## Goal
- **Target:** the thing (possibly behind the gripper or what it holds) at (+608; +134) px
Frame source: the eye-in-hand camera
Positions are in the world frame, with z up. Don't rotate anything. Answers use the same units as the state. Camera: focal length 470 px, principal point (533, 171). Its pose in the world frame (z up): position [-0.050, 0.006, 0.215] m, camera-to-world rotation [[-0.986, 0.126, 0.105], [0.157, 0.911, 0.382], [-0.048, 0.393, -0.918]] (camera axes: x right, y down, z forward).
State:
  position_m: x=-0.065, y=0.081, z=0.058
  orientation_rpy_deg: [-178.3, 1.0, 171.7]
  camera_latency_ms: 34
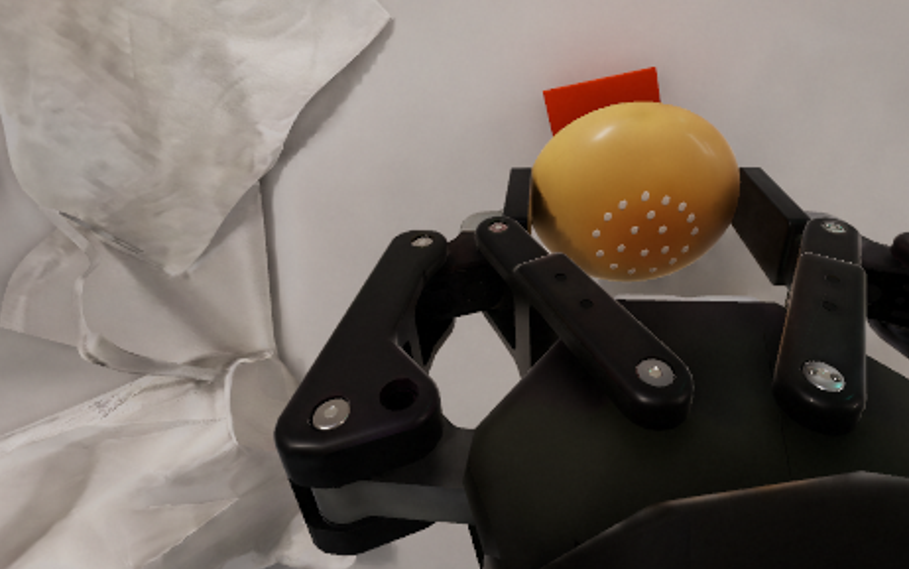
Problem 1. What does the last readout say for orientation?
[-178.3, 1.0, 171.7]

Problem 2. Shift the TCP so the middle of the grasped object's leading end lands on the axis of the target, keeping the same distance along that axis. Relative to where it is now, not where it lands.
x=0.005, y=-0.021, z=0.000
